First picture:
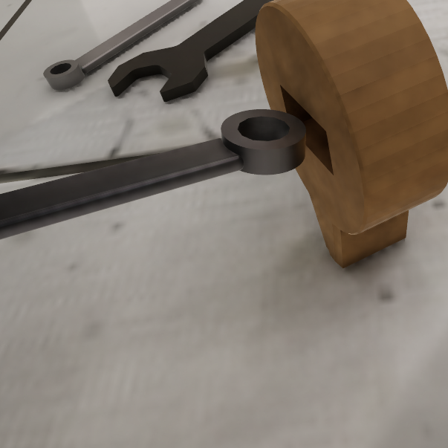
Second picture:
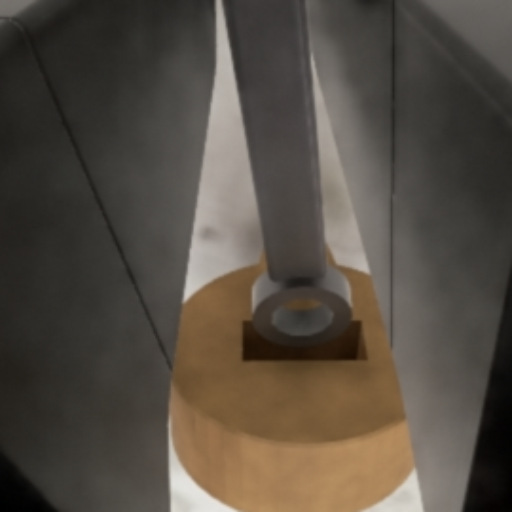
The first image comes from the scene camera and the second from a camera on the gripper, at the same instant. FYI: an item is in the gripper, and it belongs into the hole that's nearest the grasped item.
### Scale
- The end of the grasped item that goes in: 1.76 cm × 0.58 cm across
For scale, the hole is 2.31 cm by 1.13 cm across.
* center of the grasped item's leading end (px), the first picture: (298, 131)
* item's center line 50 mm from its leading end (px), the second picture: (275, 125)
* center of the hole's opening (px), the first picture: (306, 129)
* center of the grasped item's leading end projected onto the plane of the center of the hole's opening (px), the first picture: (305, 128)
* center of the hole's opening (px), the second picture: (303, 340)
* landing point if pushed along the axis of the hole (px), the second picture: (305, 340)
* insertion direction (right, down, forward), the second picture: [-0.08, 0.78, 0.63]

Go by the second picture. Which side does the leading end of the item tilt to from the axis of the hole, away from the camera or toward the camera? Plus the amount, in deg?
away, 13.8°

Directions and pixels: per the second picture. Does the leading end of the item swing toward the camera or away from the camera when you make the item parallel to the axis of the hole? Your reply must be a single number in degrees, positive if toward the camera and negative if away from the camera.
13.8

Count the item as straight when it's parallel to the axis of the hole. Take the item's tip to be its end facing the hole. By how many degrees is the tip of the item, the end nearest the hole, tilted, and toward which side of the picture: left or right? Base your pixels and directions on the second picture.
6.8° to the right

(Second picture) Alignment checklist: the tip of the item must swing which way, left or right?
left

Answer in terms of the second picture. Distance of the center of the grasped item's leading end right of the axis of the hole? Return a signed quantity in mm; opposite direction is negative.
0
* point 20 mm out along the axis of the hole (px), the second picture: (309, 253)
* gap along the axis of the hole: 2 mm
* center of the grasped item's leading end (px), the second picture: (305, 333)
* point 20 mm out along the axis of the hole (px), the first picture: (223, 164)
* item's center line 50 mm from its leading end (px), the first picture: (63, 196)
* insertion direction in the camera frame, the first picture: [0.88, -0.43, 0.21]
